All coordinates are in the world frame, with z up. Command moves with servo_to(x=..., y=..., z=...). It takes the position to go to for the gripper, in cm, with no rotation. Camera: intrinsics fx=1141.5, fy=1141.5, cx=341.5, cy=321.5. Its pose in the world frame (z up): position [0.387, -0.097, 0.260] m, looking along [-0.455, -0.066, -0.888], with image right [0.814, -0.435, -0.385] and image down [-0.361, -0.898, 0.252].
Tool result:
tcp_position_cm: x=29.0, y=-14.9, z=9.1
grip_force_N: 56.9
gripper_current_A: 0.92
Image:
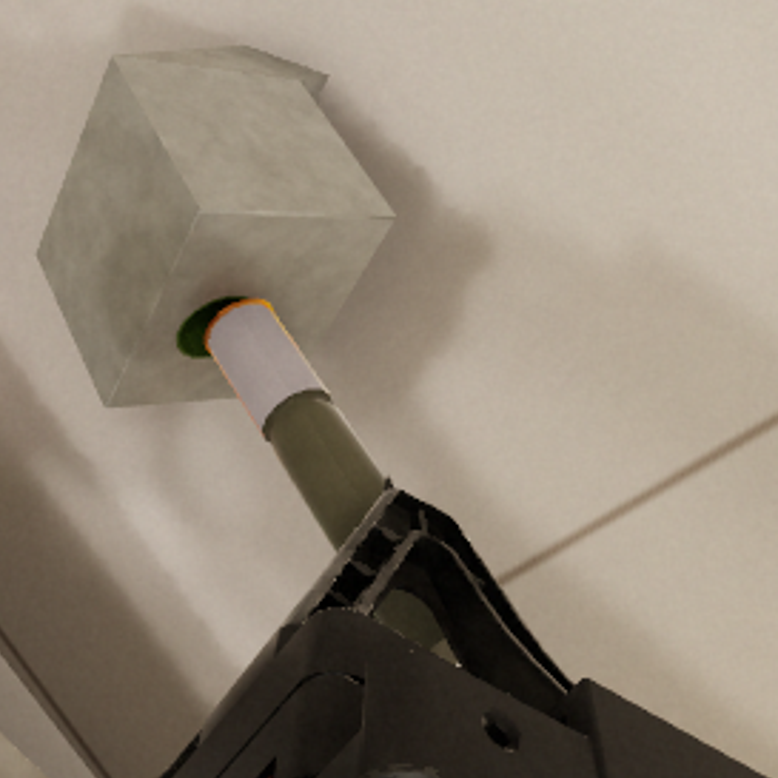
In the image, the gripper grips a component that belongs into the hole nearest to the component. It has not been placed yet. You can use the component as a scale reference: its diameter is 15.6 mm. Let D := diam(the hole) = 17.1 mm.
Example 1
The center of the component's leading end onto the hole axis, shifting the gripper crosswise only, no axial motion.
servo_to(x=28.6, y=-15.0, z=9.2)
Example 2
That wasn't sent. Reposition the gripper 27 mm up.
servo_to(x=29.0, y=-14.9, z=11.8)
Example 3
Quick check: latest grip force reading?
56.9 N
